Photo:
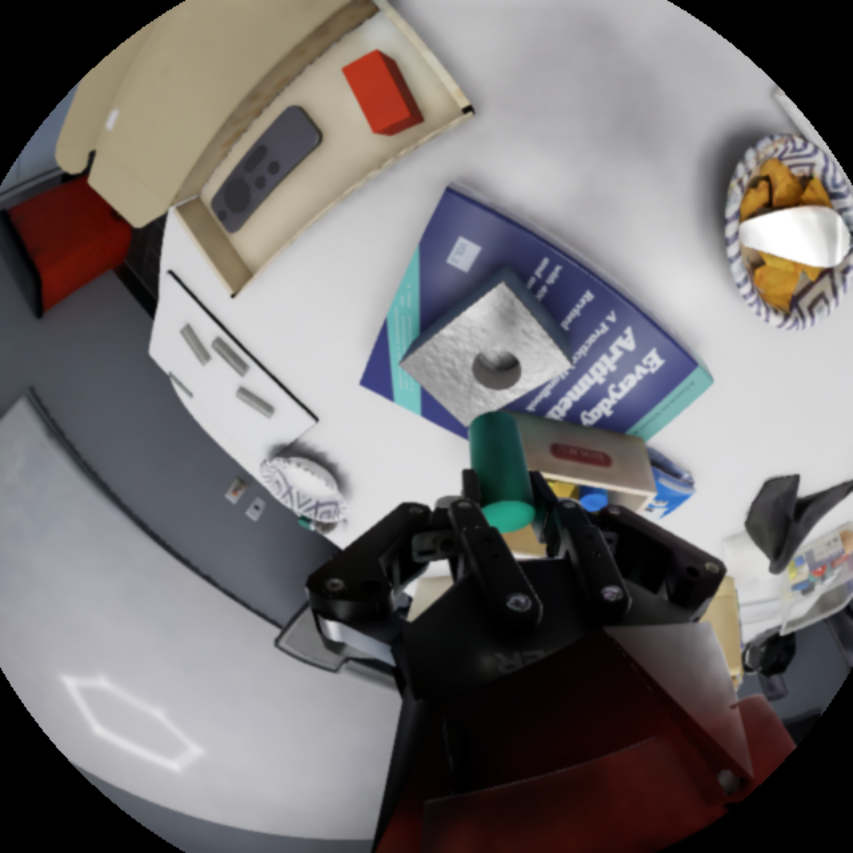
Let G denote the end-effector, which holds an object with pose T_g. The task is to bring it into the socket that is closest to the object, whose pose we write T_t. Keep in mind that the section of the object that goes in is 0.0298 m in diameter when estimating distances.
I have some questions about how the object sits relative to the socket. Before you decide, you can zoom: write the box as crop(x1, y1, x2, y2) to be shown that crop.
crop(310, 340, 620, 650)
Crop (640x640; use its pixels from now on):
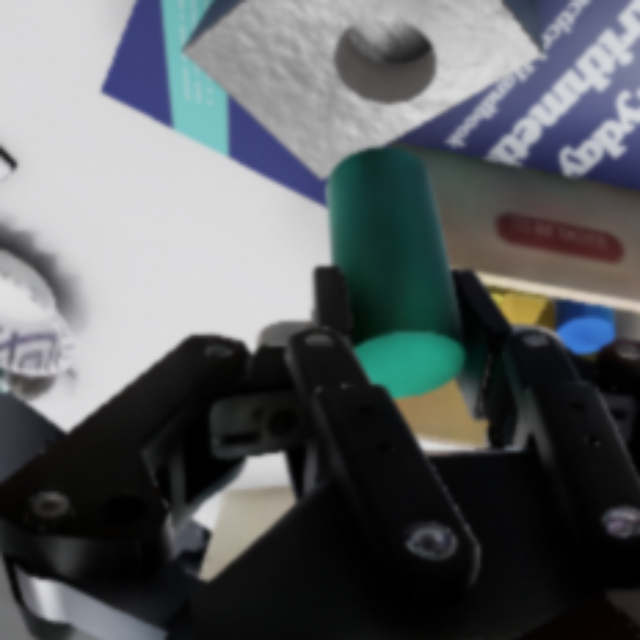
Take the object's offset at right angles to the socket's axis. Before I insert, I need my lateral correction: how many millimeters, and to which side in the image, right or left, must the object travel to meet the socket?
5 mm, left
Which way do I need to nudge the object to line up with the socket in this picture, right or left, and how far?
Left, 5 mm
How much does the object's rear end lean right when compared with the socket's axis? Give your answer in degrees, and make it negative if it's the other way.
13
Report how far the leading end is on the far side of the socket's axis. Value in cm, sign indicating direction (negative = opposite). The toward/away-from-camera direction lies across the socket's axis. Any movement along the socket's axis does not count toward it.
1.7
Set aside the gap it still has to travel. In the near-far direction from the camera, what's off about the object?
It's too far from the camera.
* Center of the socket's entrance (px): (385, 62)
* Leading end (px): (378, 185)
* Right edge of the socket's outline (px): (436, 71)
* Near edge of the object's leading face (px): (386, 145)
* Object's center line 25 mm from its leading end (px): (388, 251)
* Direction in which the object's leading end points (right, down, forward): [0.04, -0.68, 0.73]
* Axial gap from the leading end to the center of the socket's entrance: 3.7 cm
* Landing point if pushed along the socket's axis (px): (392, 107)
